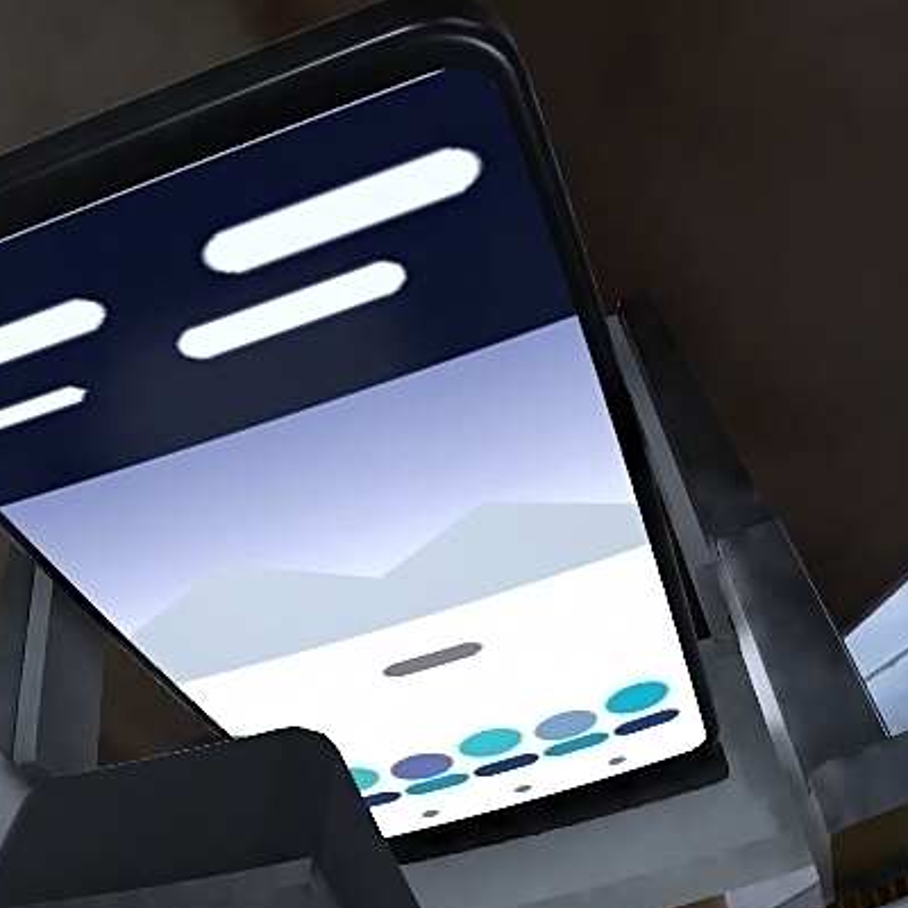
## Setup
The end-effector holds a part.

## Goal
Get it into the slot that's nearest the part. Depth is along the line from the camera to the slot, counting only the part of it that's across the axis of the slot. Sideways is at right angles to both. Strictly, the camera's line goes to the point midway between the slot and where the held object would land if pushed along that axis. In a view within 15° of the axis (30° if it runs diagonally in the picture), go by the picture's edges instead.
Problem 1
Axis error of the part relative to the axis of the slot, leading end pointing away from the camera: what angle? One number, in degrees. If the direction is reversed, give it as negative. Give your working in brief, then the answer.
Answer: Leading end at (532, 790)
50 mm back along its center line: (463, 691)
If it were straight, that would be at (461, 675)
The difference has a component of 14.6 px nearer to the camera
At about 4.94 px/mm, that's 14.6 / 4.94 = 3.0 mm
Its rear end leans asin(3.0 / 50) = 3° that way, so its leading end points further from the camera
Final answer: +3

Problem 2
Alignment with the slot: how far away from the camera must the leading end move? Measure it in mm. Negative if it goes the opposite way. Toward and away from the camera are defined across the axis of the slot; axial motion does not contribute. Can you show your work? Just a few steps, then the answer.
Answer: Leading end at (532, 790), slot at (534, 814)
Gap along the axis ≈ 2.6 mm
Pushed straight in, it lands at (535, 795)
Its miss has a component of 15.1 px further from the camera
Scale that way ≈ 4.31 px/mm
Offset = 15.1 / 4.31 = 3.5 mm
Final answer: -3.5

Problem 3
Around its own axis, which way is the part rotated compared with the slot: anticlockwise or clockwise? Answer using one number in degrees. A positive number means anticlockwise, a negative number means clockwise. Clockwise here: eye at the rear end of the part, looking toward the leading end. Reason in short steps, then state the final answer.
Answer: Across its leading end, its midline runs from (369, 833) to (699, 738)
Matched to the slot, that would run from (369, 829) to (700, 742)
So it's rolled about 2° anticlockwise
Final answer: +2
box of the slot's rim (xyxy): [349, 746, 728, 870]
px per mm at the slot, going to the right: 5.1
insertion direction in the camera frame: [0.36, 0.75, 0.55]
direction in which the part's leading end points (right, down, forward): [0.36, 0.72, 0.60]
